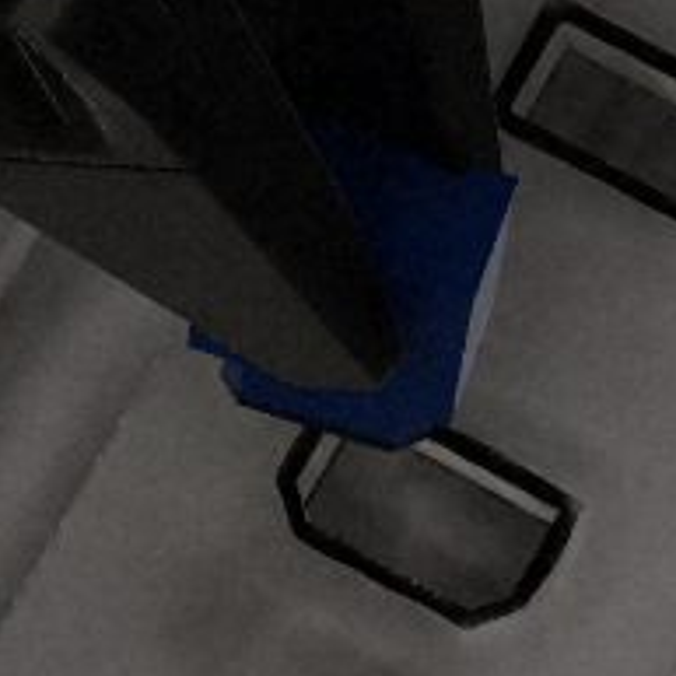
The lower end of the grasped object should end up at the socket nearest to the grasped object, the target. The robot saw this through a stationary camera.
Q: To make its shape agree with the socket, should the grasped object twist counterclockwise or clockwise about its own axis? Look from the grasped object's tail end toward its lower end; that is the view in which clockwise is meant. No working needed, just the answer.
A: Clockwise

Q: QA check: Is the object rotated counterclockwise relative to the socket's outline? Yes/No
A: Yes

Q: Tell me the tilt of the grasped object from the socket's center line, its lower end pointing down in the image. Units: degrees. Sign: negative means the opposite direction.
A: 20

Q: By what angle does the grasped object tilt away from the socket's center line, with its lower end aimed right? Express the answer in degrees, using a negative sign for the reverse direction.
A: -10

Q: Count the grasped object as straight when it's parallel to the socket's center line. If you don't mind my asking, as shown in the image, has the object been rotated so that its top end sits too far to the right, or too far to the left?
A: Its top end sits 10° too far to the right.

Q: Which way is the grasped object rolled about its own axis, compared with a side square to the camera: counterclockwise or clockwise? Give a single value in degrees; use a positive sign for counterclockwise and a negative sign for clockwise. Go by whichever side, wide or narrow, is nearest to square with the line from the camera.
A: -9

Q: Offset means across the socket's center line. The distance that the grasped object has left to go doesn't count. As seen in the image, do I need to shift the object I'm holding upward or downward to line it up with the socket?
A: downward

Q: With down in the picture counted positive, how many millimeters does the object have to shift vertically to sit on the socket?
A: 3.9 mm

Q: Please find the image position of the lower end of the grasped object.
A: (329, 389)

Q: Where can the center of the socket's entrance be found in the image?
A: (420, 507)

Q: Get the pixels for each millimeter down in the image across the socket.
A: 12.1

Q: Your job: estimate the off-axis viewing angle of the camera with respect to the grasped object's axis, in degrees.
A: 33 deg

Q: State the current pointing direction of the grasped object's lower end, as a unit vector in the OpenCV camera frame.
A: [-0.10, 0.51, 0.86]

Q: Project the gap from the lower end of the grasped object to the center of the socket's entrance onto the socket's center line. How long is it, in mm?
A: Unclear when looking along the axis: probably 0 to 57 mm. A side view would settle it.

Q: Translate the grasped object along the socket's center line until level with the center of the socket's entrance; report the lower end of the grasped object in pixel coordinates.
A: (356, 462)

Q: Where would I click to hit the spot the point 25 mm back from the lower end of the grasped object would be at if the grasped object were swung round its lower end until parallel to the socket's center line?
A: (301, 314)

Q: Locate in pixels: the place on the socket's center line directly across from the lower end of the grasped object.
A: (396, 437)
